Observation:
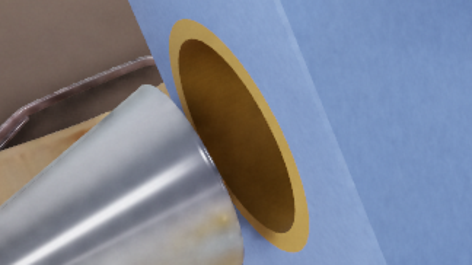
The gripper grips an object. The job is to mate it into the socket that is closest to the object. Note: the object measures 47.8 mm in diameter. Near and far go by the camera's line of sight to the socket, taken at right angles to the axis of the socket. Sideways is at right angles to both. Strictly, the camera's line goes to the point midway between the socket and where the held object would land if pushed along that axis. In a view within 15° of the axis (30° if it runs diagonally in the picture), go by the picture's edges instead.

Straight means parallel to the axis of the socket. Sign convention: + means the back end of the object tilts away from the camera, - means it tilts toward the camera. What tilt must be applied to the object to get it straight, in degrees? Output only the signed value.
+1.8

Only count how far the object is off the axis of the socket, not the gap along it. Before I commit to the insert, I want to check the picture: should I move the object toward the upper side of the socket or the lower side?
Move it toward the upper side in the picture.

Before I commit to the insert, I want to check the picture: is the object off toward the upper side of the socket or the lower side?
It's off toward the lower side in the picture.

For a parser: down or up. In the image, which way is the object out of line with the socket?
down

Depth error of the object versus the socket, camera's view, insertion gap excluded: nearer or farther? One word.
farther
